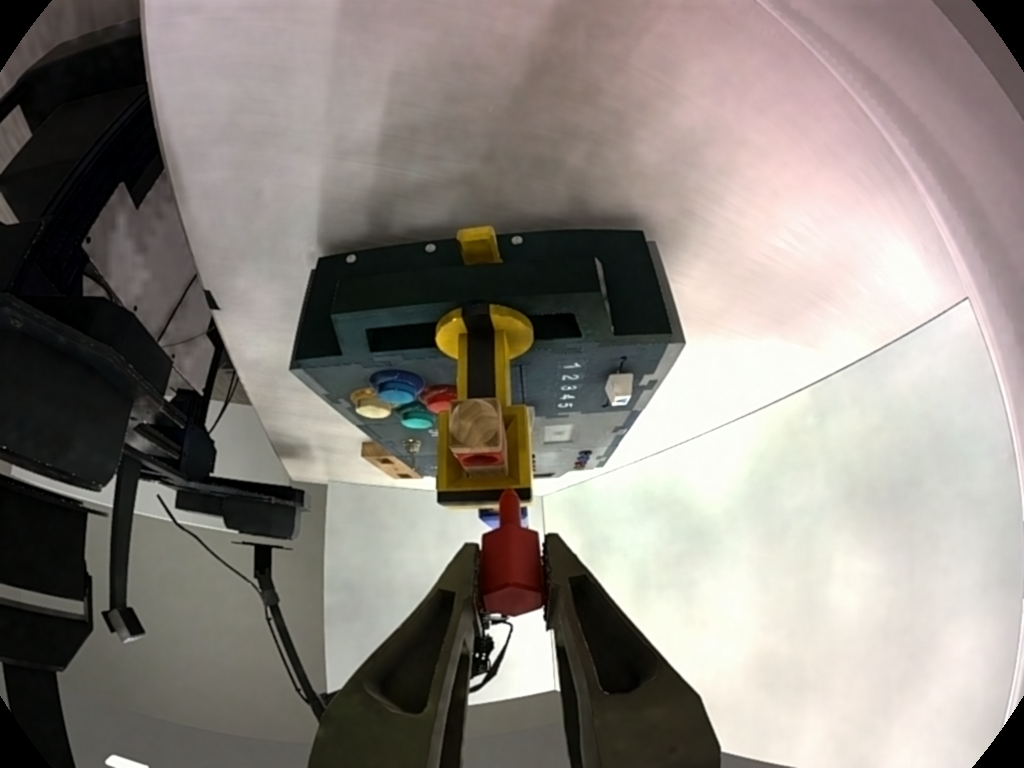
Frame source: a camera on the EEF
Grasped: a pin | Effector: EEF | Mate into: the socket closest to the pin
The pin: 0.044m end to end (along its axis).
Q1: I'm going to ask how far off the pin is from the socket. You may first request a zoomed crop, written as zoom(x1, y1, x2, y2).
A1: zoom(420, 400, 590, 570)
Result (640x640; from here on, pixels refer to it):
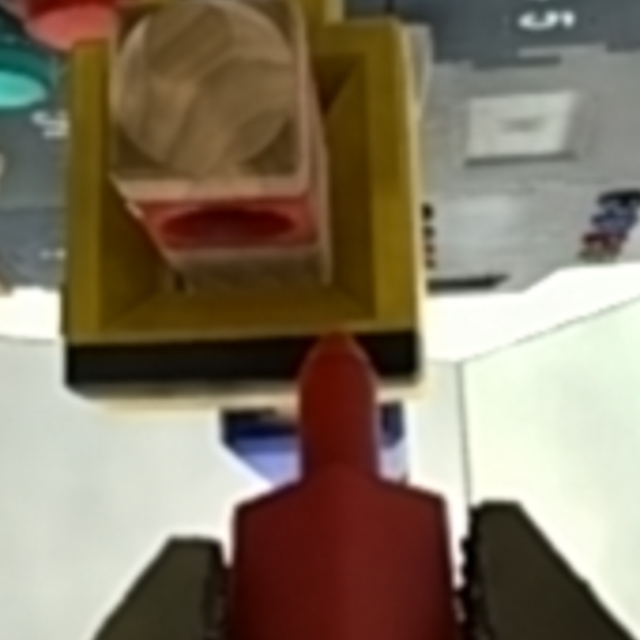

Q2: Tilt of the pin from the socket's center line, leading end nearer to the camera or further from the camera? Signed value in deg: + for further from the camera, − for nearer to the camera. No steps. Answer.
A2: 36.1

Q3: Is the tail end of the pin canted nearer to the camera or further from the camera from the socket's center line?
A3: nearer

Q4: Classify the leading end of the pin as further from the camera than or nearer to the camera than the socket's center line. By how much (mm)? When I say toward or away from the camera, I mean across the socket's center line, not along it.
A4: further, 2.3 mm

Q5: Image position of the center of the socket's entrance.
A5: (227, 225)

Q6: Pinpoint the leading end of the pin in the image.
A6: (336, 341)

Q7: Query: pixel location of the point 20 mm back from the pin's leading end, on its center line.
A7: (341, 511)

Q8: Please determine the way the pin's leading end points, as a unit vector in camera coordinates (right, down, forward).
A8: [-0.03, -0.50, 0.87]

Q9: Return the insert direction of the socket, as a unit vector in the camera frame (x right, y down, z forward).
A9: [-0.04, -0.91, 0.41]

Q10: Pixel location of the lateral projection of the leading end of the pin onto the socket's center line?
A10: (229, 340)
